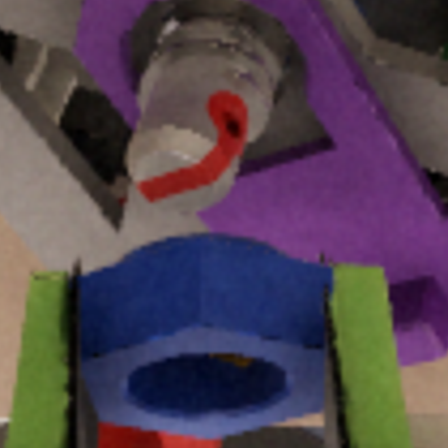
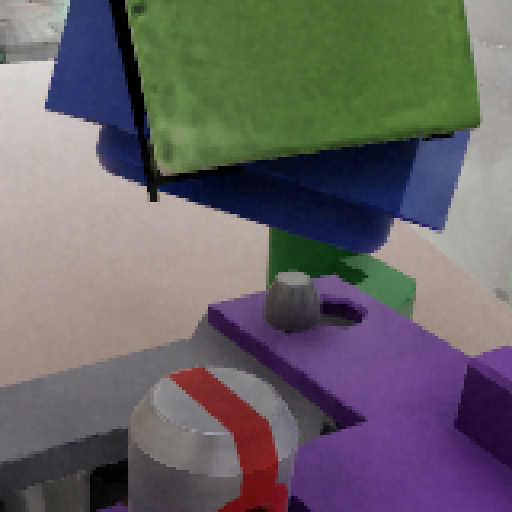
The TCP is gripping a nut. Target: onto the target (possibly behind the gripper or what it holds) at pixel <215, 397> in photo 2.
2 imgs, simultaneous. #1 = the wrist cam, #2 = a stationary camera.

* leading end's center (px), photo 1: (203, 278)
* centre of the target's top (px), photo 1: (174, 182)
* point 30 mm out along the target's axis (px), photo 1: (117, 340)
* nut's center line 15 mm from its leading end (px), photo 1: (206, 381)
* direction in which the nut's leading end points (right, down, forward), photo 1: [-0.02, -0.90, 0.44]
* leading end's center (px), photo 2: (237, 208)
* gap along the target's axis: 15.4 mm
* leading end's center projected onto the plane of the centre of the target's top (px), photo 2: (231, 356)
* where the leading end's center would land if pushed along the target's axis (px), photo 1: (228, 200)

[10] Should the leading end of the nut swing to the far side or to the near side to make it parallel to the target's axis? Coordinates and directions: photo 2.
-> far side

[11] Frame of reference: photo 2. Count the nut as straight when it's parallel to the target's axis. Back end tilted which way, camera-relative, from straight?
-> Away from the camera.

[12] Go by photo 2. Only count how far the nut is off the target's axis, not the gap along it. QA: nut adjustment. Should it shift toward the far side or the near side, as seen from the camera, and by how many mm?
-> Near side, 8.1 mm

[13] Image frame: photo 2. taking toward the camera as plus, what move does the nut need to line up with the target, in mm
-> +8.1 mm

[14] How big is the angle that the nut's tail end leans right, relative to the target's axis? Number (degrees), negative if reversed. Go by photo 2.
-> 15

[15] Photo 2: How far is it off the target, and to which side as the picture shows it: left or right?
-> 1.3 mm to the right

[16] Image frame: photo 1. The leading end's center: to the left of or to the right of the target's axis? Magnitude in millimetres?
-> right, 8.2 mm

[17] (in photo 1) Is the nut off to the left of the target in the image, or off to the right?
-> It's off to the right.

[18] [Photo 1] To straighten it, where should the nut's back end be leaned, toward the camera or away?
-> It should be leaned toward the camera.

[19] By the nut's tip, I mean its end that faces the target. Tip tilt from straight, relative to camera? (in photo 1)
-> 12° toward the camera.
